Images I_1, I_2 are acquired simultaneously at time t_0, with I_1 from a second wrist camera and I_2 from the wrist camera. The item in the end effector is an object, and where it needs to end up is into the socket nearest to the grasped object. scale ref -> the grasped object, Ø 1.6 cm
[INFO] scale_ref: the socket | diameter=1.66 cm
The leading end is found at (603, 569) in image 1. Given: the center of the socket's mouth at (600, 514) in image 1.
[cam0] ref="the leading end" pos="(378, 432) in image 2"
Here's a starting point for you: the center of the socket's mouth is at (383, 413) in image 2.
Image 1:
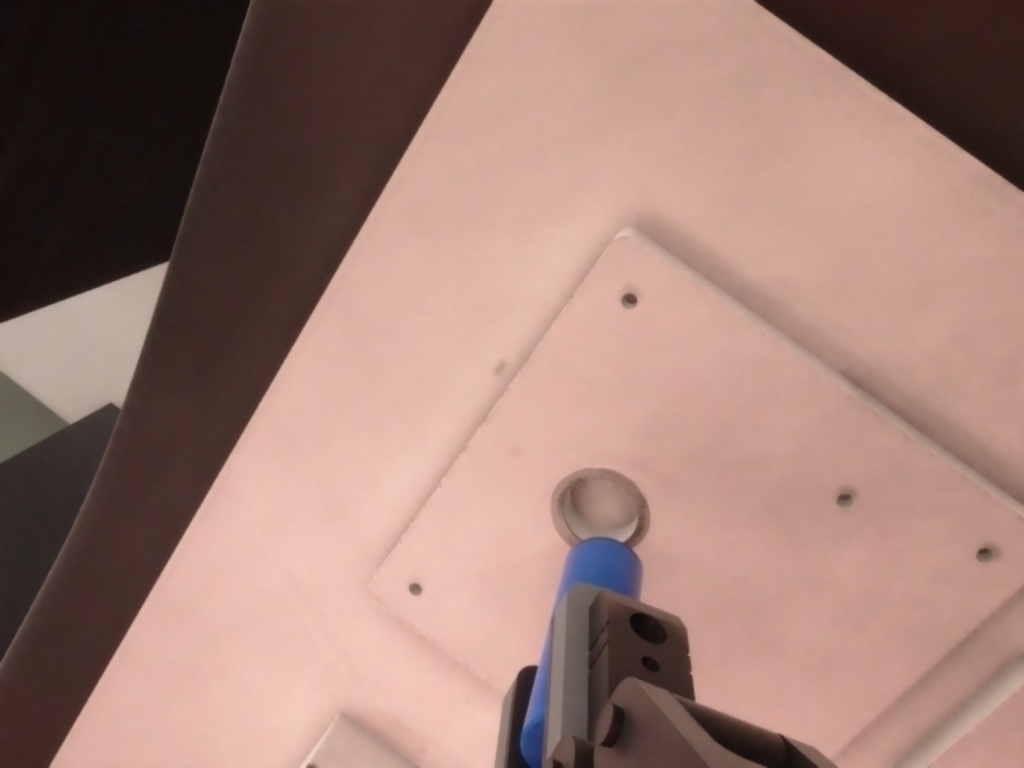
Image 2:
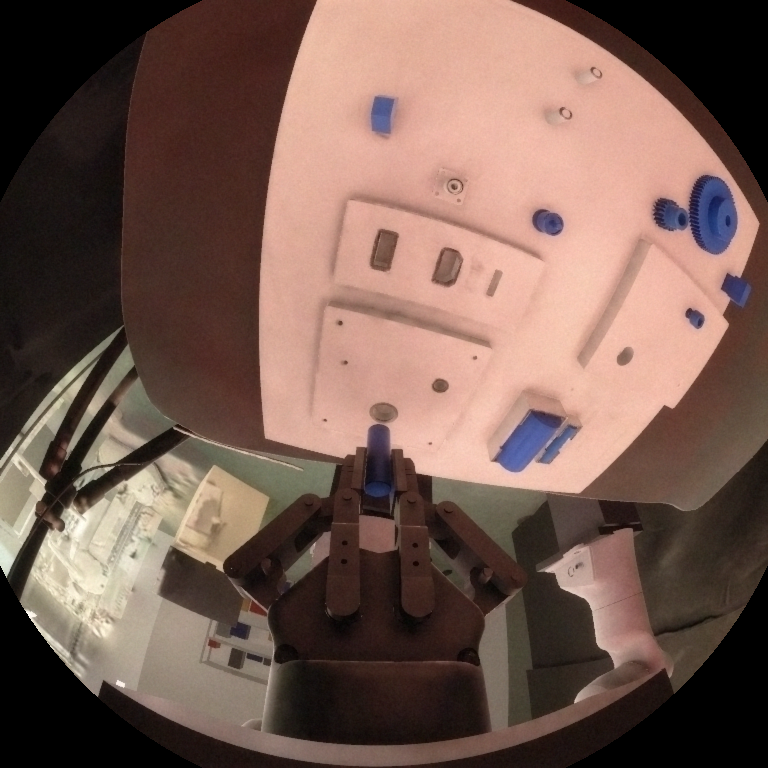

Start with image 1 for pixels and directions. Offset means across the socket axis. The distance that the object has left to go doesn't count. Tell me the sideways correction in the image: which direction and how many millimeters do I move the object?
Left, 4.4 mm
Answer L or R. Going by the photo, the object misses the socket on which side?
R
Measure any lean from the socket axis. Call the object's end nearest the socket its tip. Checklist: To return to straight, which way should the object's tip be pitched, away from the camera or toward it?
The tip should be pitched 5° away from the camera.
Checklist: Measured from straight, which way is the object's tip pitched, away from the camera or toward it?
The tip is pitched 5° toward the camera.
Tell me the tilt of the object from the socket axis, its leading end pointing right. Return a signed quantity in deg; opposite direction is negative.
-4
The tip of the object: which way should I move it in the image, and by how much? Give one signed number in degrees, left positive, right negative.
-4°
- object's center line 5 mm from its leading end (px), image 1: (600, 583)
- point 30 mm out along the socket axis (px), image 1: (575, 581)
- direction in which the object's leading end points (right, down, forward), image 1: [0.19, -0.42, 0.89]
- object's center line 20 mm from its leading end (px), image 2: (378, 453)
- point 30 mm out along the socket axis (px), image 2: (380, 442)
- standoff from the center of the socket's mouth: 23.7 mm
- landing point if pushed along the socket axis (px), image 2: (381, 408)
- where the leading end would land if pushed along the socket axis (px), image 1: (620, 516)
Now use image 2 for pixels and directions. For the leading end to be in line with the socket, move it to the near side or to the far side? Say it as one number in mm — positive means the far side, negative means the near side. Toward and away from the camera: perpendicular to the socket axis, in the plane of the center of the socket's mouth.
4.2
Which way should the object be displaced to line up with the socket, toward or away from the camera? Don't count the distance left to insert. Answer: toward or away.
away
